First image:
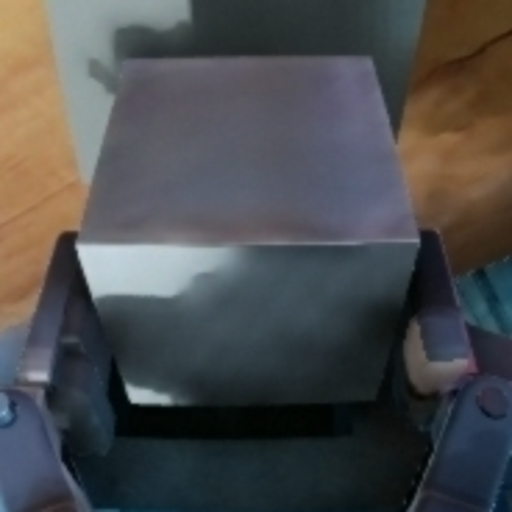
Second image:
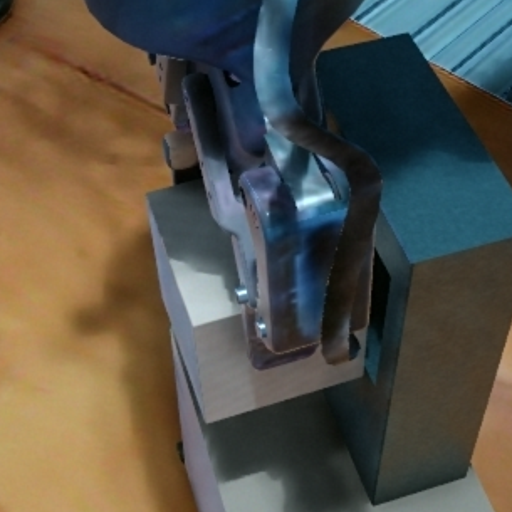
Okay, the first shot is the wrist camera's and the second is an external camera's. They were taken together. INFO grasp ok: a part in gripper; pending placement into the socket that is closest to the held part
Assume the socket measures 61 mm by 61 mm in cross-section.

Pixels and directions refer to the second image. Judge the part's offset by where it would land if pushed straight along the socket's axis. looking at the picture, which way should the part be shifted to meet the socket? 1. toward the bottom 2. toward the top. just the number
1

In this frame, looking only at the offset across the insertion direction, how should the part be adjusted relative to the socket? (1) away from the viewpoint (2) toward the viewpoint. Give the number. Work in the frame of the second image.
2

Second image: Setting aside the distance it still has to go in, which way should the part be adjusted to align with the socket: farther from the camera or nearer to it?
Nearer
